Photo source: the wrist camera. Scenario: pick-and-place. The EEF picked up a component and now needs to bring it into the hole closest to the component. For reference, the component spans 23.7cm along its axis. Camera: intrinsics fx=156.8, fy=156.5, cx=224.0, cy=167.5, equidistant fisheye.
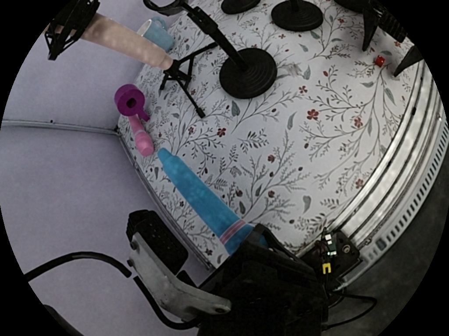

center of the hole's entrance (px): [131, 103]
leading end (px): [161, 151]
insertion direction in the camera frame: [-0.67, -0.65, 0.36]
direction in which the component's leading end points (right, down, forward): [-0.67, -0.58, 0.46]
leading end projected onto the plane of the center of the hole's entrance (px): [128, 104]

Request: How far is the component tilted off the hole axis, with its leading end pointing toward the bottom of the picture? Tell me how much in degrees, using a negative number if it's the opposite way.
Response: 7
